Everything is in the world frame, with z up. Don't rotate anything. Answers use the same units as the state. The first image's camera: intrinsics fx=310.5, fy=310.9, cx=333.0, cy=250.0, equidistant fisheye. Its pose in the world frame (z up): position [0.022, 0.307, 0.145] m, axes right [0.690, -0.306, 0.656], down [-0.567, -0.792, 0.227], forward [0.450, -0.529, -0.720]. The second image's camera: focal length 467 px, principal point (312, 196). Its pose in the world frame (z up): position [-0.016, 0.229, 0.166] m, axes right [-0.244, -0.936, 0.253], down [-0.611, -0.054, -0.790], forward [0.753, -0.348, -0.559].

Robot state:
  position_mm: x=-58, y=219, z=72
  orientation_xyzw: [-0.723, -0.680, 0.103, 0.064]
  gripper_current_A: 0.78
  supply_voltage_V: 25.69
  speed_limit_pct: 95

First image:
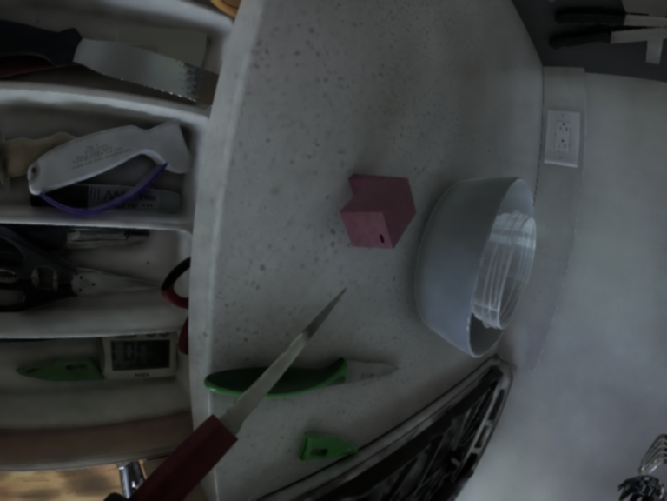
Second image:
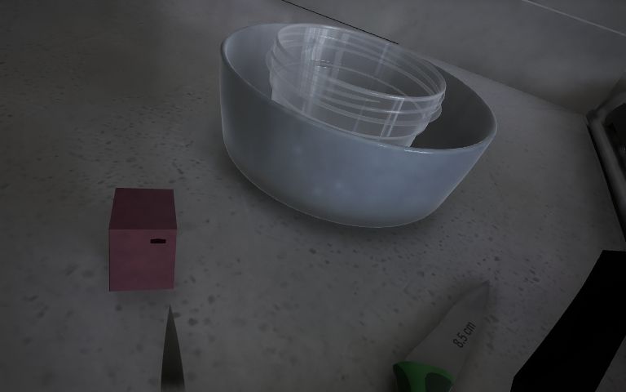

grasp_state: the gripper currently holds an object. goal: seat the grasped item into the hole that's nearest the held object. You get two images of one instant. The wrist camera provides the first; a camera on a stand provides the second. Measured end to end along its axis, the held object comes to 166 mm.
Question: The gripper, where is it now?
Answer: x=-58, y=219, z=72
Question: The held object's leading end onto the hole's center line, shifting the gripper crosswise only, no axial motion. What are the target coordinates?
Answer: x=-57, y=222, z=75
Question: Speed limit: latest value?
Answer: 95%
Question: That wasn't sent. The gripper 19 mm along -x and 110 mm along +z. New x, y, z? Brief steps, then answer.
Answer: Now at x=-58, y=219, z=72
Move by x=-19, y=0, z=110
x: -58 - 19 = -77
y: 219 + 0 = 219
z: 72 + 110 = 182
Answer: x=-77, y=219, z=182
